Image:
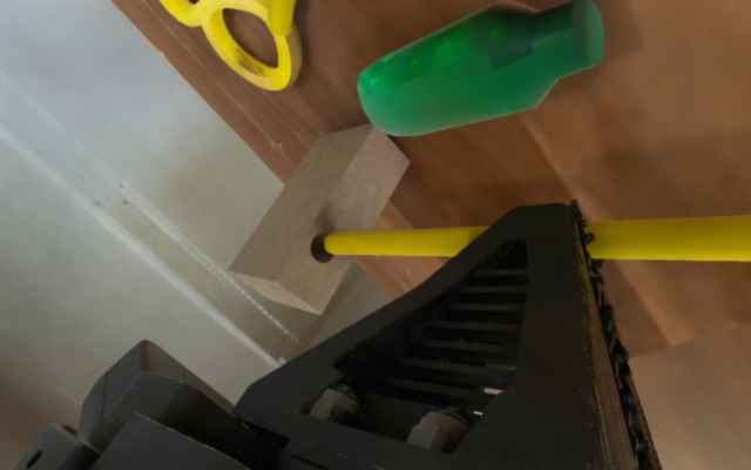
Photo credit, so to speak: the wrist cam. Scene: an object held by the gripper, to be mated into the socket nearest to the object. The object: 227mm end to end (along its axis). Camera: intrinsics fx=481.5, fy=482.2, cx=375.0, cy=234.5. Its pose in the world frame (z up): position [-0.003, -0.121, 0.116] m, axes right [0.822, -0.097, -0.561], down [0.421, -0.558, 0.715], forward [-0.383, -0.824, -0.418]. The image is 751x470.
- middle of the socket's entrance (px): [323, 248]
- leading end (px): [330, 243]
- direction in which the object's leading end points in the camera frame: [-0.66, 0.01, 0.75]
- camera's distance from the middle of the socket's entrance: 17.9 cm
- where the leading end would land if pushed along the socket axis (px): [328, 243]

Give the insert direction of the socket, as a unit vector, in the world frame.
[-0.82, -0.57, 0.00]

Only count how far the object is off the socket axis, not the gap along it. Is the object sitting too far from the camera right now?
Yes

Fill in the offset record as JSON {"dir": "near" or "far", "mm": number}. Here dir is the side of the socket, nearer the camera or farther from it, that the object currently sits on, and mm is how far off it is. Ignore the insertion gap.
{"dir": "far", "mm": 2}

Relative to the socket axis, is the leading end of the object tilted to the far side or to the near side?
near side

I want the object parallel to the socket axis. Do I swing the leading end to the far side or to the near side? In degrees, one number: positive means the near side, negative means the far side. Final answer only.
-3

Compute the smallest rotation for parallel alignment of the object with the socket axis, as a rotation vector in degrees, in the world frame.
[2, -3, 0]

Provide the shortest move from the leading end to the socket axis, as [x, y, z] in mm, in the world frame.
[-0.1, 0.2, 2.6]

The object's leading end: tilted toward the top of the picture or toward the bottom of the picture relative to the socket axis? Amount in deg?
down, 3°
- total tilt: 4°
